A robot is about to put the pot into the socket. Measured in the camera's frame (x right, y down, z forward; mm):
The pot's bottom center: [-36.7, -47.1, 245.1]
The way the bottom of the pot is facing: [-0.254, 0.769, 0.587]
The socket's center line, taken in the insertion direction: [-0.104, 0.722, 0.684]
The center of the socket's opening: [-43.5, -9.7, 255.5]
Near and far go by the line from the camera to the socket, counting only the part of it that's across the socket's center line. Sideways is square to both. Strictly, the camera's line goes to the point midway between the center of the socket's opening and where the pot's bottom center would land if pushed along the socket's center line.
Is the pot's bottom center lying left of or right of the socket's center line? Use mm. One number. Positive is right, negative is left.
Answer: 5.3
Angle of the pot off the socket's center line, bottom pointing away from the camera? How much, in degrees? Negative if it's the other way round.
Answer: -5
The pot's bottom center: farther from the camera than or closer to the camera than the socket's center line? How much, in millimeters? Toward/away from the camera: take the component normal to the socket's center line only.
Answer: 17.6 mm farther
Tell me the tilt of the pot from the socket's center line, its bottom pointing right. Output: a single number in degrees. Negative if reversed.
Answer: -9
